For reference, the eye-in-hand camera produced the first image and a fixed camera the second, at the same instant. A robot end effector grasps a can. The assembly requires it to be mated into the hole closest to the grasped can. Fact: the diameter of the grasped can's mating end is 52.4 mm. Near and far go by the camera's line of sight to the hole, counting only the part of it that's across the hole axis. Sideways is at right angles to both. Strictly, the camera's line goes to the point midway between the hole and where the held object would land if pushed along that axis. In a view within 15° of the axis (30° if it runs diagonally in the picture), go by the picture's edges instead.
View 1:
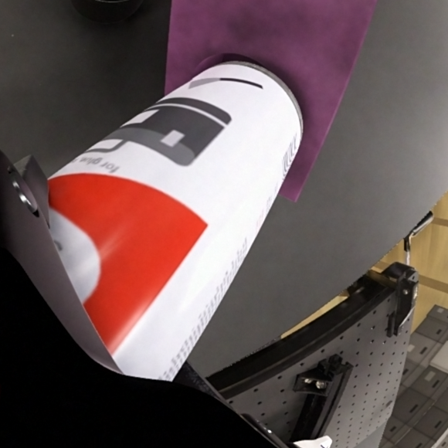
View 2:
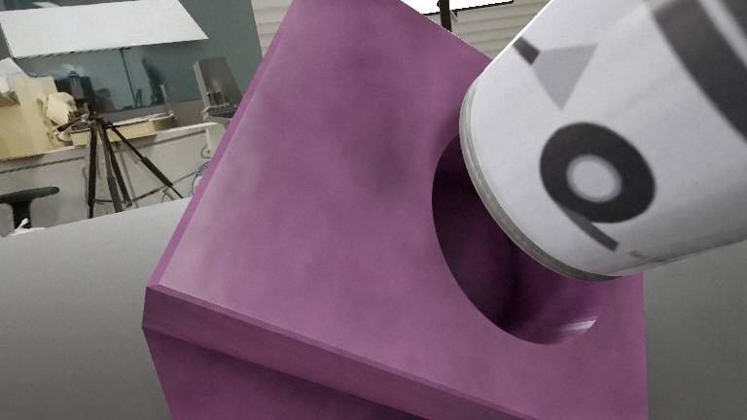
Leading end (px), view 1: (242, 120)
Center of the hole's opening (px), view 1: (235, 108)
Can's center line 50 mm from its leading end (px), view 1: (180, 191)
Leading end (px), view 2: (558, 165)
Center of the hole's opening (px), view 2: (529, 224)
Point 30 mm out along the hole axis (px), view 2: (652, 174)
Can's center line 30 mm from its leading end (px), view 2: (696, 80)
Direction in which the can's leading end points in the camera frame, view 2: [-0.41, 0.38, 0.83]
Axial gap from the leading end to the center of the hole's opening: 12.0 mm
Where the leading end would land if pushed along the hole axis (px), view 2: (519, 186)
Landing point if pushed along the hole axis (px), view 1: (254, 108)

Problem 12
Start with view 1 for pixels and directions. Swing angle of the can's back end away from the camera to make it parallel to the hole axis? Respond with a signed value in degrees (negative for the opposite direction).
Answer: +4

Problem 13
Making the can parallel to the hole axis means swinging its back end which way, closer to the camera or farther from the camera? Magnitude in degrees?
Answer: Farther, 4 deg

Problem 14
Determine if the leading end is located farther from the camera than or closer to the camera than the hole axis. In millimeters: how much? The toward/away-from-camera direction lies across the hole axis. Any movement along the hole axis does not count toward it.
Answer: Closer, 7.6 mm

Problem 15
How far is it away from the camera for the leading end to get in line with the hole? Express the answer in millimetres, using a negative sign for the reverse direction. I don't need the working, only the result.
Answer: +7.6

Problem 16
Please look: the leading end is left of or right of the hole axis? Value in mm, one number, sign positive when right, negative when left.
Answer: +6.0

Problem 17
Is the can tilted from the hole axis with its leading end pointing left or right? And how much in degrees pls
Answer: Left, 1 deg

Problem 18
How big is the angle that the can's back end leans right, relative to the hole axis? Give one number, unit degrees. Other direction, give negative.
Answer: +1
